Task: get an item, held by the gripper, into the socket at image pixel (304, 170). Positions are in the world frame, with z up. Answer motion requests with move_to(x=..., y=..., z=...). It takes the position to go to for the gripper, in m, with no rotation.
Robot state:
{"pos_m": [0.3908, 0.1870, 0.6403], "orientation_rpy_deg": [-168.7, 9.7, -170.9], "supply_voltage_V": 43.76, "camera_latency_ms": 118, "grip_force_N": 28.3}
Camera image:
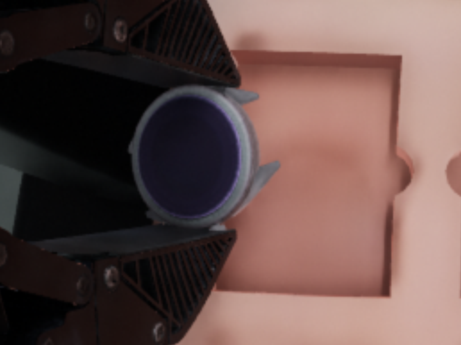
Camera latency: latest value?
118 ms
